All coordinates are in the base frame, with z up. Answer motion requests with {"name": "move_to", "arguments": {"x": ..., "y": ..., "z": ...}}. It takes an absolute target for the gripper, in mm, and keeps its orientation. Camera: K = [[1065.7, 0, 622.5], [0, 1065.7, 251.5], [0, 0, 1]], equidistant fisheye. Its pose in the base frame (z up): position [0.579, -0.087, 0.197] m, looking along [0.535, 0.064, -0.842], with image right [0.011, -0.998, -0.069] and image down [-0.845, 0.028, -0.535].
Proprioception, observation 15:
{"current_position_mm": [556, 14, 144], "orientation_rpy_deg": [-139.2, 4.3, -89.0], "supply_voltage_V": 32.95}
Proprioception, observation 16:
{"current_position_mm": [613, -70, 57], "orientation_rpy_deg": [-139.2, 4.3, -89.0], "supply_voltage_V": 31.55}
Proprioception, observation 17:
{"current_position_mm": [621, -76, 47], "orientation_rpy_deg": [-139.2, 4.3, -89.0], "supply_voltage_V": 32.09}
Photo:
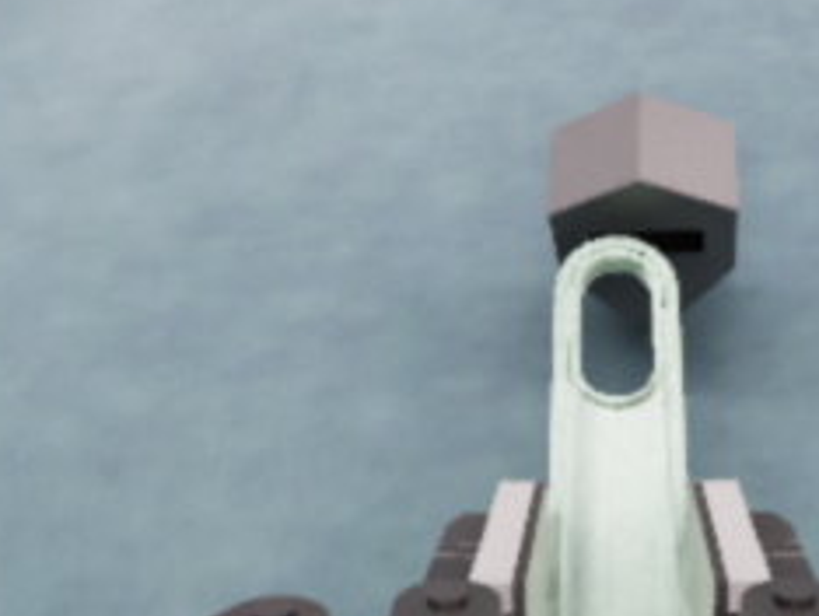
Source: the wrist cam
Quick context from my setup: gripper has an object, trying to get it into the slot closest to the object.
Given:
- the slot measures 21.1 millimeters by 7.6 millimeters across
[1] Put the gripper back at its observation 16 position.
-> {"name": "move_to", "arguments": {"x": 613, "y": -70, "z": 57}}
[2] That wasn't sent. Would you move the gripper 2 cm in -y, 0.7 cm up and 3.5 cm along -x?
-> {"name": "move_to", "arguments": {"x": 586, "y": -96, "z": 54}}
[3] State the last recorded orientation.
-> [-139.2, 4.3, -89.0]
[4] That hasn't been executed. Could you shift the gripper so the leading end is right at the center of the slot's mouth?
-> {"name": "move_to", "arguments": {"x": 625, "y": -81, "z": 41}}
